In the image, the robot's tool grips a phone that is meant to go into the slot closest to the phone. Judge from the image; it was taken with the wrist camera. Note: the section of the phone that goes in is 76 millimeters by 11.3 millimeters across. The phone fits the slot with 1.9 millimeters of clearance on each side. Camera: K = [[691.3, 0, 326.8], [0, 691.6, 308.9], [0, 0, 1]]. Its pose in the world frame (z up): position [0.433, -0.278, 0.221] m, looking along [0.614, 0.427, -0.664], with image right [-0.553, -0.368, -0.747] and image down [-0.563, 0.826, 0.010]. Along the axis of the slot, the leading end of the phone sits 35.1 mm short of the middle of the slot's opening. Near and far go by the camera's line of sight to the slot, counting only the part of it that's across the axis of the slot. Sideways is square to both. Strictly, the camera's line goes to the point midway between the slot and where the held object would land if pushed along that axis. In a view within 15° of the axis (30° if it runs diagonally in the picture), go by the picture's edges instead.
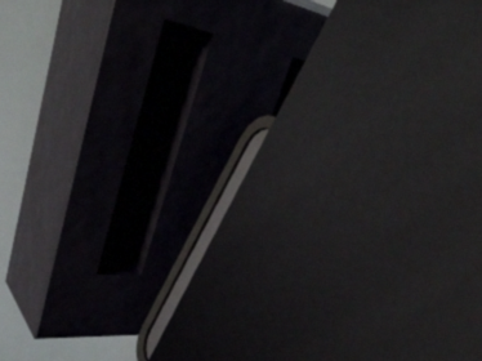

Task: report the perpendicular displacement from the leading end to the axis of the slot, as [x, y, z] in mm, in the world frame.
[0.0, -6.5, 2.7]
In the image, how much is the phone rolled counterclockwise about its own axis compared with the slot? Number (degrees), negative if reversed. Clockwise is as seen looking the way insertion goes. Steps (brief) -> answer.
Across its leading end, its midline runs from [151, 343] to [264, 128]
Matched to the slot, that would run from [175, 344] to [240, 120]
So it's rolled about 14° clockwise
Answer: -14
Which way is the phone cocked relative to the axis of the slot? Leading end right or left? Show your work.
Leading end at [205, 240]
10 mm back along its center line: [224, 257]
If it were straight, that would be at [222, 259]
The difference has a component of 2.7 px right
At about 3.81 px/mm, that's 2.7 / 3.81 = 0.7 mm
Its tail end leans asin(0.7 / 10) = 4° that way, so its leading end points left
Answer: left
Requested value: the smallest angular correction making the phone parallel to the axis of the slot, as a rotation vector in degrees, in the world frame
[0, 2, -4]
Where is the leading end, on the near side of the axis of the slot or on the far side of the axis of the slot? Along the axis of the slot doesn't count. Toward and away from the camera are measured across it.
far side
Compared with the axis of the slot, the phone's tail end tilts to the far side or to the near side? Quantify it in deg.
1° to the near side
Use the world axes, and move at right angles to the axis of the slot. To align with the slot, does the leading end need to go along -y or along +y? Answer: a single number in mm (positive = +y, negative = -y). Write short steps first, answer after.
Move right ≈ 3.6 mm, along [0.00, -0.80, -0.60]
Move to the far side ≈ -6.0 mm, along [0.00, 0.60, -0.80]
y: 3.6 × -0.8 + -6.0 × 0.6 = -6.5 mm
Answer: -6.5
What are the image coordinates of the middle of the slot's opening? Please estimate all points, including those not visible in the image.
[151, 161]
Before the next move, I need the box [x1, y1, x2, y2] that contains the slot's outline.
[96, 19, 213, 275]
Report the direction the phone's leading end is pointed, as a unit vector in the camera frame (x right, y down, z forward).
[-0.60, -0.51, 0.62]
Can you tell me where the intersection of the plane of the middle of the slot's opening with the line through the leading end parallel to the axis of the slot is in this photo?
[154, 181]
